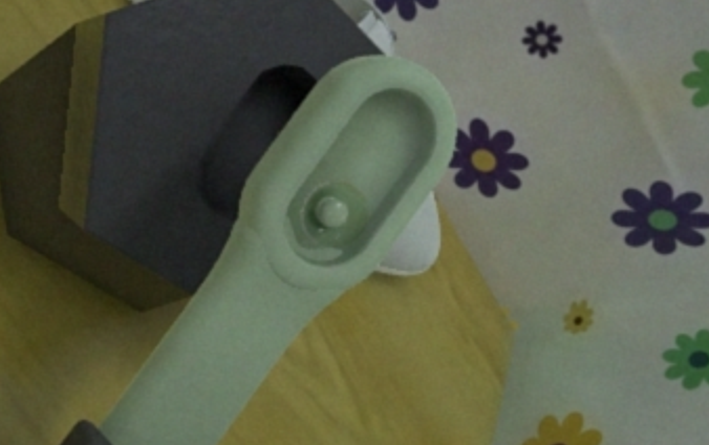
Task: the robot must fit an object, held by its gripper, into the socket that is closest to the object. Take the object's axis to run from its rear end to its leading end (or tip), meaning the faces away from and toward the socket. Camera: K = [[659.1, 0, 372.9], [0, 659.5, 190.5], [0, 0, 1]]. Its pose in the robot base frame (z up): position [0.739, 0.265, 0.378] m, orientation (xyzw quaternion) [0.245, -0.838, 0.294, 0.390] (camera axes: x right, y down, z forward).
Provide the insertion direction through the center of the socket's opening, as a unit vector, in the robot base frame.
[0.00, -0.55, -0.83]
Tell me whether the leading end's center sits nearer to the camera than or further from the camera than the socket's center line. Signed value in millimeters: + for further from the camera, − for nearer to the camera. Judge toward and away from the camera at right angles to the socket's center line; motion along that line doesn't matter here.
+4.3
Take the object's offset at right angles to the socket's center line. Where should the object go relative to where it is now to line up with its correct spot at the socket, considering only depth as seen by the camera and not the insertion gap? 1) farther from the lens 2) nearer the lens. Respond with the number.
2
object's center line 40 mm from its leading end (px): (361, 178)
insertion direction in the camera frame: [-0.57, -0.14, 0.81]
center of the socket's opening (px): (266, 143)
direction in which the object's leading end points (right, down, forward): [-0.35, -0.20, 0.92]
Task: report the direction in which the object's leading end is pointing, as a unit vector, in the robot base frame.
[-0.14, -0.70, -0.70]
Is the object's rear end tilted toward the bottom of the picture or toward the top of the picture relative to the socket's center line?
down
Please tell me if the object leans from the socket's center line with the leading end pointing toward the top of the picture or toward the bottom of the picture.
up
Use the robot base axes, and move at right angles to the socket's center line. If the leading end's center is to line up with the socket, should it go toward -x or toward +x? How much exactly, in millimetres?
+x, 4.1 mm
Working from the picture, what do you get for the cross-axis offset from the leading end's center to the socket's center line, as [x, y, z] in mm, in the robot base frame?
[4.1, 1.4, -0.9]
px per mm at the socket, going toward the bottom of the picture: 3.0
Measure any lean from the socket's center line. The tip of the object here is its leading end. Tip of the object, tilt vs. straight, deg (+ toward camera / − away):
-13°
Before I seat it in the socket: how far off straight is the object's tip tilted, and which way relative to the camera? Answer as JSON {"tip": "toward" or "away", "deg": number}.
{"tip": "away", "deg": 13}
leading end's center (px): (317, 155)
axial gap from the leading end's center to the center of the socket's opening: 27.7 mm
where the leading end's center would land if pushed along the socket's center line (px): (277, 147)
